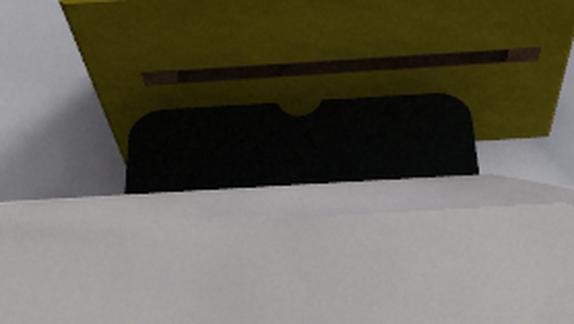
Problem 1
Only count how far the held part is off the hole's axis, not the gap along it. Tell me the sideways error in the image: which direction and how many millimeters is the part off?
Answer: Left, 10 mm

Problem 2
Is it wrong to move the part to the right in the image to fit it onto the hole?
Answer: No

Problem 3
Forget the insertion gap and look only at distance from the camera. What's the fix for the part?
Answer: Move it away from the camera.

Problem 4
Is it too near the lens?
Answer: Yes
